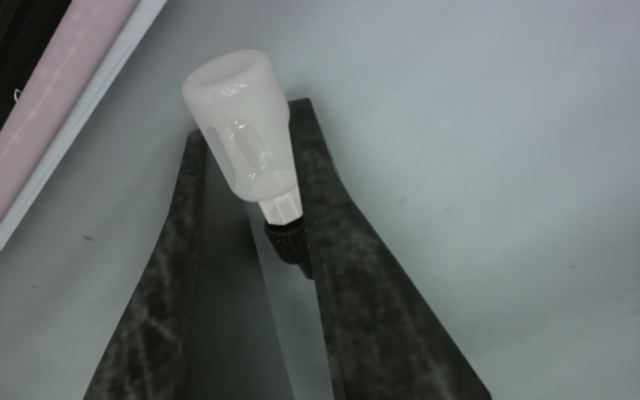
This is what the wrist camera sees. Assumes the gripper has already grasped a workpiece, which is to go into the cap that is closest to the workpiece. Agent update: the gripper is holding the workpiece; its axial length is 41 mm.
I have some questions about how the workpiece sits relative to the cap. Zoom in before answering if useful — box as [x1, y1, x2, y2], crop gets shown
[130, 0, 420, 290]
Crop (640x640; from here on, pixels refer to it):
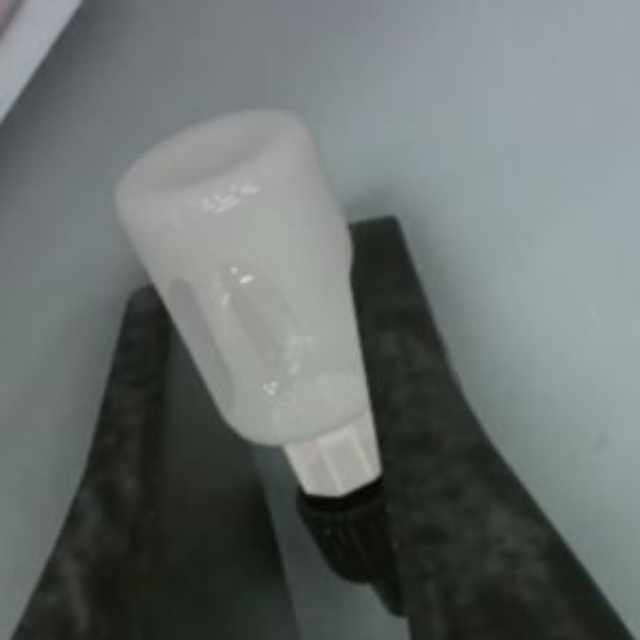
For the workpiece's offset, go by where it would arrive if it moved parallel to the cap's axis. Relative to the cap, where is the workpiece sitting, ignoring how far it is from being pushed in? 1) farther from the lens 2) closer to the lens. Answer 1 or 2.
2
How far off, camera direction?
6.3 mm too close to the camera.
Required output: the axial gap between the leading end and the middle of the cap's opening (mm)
6.6 mm
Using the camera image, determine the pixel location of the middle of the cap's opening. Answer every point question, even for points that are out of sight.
[351, 476]
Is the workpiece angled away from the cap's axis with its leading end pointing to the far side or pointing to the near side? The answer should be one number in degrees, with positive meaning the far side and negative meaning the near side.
3
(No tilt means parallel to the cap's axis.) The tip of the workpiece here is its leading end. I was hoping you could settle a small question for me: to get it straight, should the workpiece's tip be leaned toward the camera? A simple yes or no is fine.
Yes
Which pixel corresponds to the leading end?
[344, 462]
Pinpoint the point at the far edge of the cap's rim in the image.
[338, 450]
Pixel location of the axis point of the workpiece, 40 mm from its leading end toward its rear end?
[207, 160]
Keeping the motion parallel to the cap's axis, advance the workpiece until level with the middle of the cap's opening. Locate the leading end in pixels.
[363, 502]
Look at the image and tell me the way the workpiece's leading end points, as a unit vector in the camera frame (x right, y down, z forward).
[0.29, 0.75, 0.59]
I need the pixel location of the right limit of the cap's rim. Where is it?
[399, 454]
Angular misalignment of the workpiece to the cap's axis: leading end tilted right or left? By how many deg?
Left, 1°
